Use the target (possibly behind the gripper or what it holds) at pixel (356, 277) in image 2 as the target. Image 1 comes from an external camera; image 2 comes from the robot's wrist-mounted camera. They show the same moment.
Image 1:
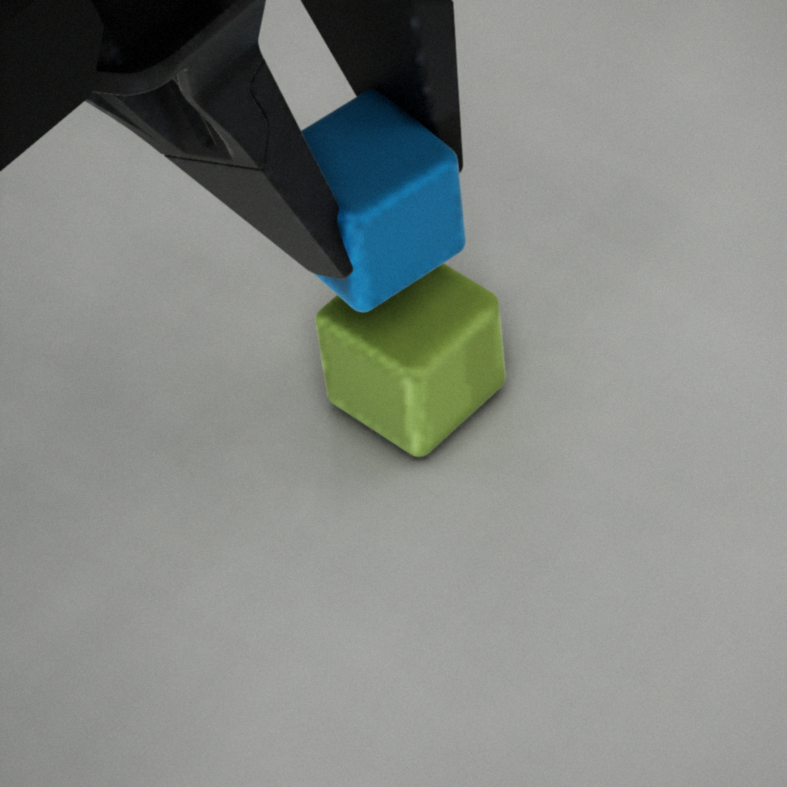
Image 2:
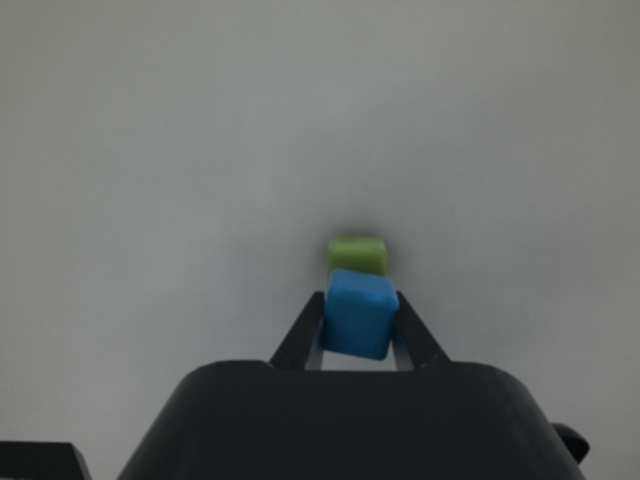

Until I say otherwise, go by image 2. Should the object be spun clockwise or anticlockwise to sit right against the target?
anticlockwise
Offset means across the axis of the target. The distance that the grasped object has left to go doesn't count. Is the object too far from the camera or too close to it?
Too far from the camera, by 6.4 mm.
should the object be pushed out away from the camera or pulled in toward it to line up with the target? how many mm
pulled in toward the camera, 6.4 mm
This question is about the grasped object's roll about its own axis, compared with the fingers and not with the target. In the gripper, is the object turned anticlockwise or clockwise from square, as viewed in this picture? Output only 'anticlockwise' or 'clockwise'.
clockwise
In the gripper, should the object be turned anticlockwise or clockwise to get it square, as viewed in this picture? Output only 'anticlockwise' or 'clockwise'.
anticlockwise
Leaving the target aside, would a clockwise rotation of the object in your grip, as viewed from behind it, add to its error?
Yes
